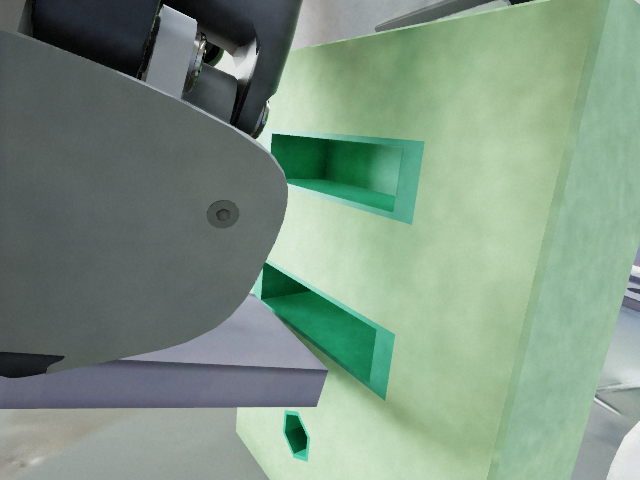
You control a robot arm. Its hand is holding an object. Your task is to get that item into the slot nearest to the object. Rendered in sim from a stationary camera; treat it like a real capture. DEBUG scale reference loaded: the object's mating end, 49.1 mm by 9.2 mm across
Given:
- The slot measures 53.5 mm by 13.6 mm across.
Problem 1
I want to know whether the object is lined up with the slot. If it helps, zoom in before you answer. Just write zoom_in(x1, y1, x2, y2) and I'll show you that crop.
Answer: zoom_in(150, 170, 450, 470)
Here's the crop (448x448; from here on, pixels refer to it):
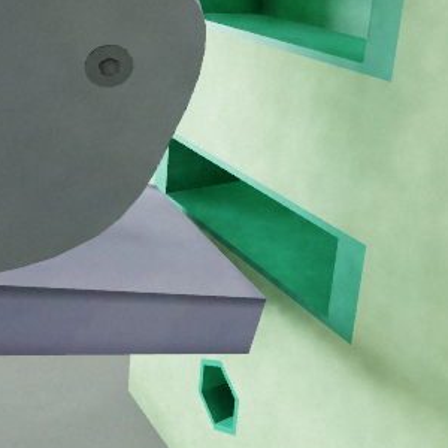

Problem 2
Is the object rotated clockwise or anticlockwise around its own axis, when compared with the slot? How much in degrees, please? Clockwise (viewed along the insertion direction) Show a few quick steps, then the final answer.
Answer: Across its leading end, its midline runs from [186, 277] to [200, 231]
Matched to the slot, that would run from [186, 277] to [201, 231]
So it's rolled about 0°
Final answer: 0°

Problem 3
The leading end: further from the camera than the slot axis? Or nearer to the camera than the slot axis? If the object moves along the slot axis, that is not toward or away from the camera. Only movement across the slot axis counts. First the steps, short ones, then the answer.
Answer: Leading end at [193, 254], slot at [235, 211]
Gap along the axis ≈ 7.9 mm
Pushed straight in, it lands at [229, 245]
Its miss has a component of 12.3 px further from the camera
Scale that way ≈ 2.84 px/mm
Offset = 12.3 / 2.84 = 4.3 mm
Final answer: further

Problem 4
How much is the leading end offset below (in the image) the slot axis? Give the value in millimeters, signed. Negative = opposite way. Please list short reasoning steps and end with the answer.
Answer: Leading end at [193, 254], slot at [235, 211]
Gap along the axis ≈ 7.9 mm
Pushed straight in, it lands at [229, 245]
Its miss has a component of 32.1 px toward the bottom of the picture
Scale that way ≈ 5.39 px/mm
Offset = 32.1 / 5.39 = 6.0 mm
Final answer: +6.0

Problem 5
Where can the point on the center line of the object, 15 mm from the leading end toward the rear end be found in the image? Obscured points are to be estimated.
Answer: [116, 248]

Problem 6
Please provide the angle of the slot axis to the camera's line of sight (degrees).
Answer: 57°

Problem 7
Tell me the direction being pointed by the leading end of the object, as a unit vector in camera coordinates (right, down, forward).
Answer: [0.83, 0.20, 0.53]

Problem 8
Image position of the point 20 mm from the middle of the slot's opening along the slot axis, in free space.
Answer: [136, 231]
